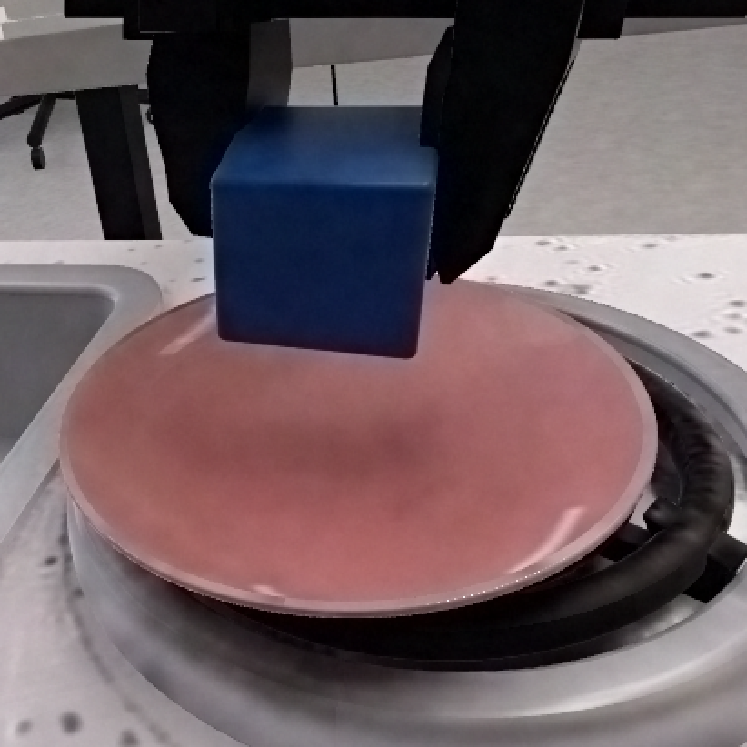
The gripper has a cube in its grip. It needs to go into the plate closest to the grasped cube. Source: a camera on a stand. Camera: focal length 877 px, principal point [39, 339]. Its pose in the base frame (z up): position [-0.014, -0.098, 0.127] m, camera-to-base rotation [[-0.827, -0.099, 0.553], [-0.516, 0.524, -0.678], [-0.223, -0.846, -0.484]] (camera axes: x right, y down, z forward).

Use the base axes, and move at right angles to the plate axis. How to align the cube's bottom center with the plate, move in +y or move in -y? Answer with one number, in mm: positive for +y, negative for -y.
1.2
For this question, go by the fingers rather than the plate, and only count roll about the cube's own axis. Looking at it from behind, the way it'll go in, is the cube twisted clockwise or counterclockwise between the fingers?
counterclockwise
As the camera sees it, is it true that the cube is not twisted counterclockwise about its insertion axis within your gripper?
No
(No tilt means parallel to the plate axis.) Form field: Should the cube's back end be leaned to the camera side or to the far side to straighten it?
The back end should be leaned 4° to the far side.
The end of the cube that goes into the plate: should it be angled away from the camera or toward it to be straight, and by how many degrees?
Toward the camera, 4°
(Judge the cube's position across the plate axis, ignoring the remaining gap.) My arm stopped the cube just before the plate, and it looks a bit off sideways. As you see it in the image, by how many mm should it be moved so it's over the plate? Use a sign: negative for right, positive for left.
+1.0 mm
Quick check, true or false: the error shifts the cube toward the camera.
False
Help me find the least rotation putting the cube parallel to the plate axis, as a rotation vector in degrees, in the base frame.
[2, 6, 0]
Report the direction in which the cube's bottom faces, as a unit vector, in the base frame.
[0.11, -0.03, -0.99]
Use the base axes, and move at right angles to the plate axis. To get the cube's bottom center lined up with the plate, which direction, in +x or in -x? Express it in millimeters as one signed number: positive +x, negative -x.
0.7
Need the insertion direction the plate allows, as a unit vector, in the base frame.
[0.00, 0.00, -1.00]
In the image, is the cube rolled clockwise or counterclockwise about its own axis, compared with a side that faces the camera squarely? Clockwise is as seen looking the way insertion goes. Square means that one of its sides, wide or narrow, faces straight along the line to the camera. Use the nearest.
clockwise
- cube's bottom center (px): [324, 302]
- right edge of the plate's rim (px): [625, 382]
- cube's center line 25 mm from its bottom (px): [329, 166]
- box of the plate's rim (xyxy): [72, 273, 637, 597]
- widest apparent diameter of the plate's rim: 565 px
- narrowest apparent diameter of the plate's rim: 322 px
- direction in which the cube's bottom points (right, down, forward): [0.15, 0.82, 0.56]
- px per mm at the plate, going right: 5.8
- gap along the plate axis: 19.1 mm
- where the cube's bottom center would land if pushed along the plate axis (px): [331, 394]
